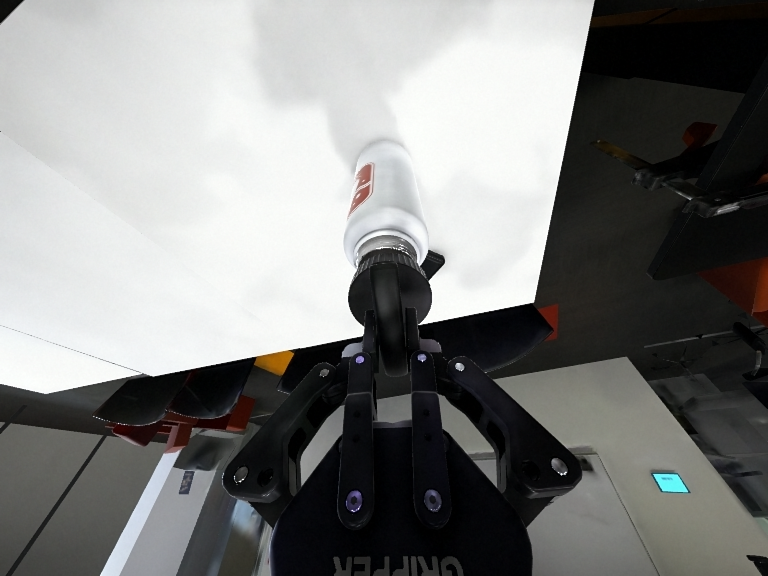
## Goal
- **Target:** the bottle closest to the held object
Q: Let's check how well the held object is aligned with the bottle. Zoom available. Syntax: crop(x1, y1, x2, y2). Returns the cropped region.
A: crop(290, 170, 480, 360)
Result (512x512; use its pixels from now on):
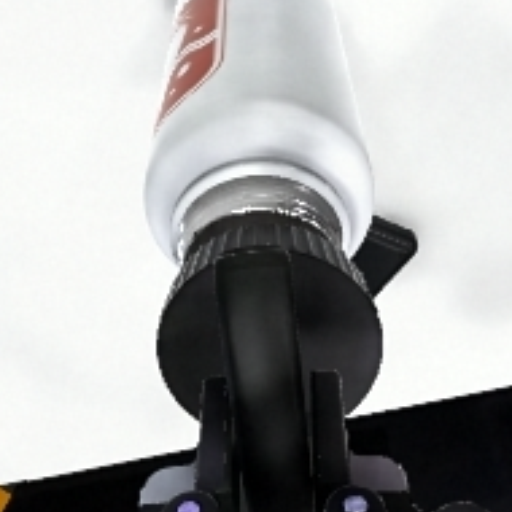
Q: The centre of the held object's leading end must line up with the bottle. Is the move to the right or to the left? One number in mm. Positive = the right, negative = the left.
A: -2.4
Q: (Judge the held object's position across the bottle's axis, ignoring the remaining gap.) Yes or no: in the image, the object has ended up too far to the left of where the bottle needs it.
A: No
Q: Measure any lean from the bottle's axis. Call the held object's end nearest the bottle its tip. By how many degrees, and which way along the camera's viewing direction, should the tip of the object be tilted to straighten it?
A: 19.6° toward the camera
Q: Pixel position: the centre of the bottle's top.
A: [260, 272]
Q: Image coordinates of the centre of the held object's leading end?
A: [268, 319]
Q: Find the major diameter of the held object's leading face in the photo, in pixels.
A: 205
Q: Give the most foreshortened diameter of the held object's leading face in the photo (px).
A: 178
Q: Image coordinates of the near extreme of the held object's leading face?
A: [266, 222]
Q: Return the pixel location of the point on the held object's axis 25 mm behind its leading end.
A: [269, 360]
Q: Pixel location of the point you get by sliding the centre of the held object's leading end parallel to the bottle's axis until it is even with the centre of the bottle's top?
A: [267, 274]
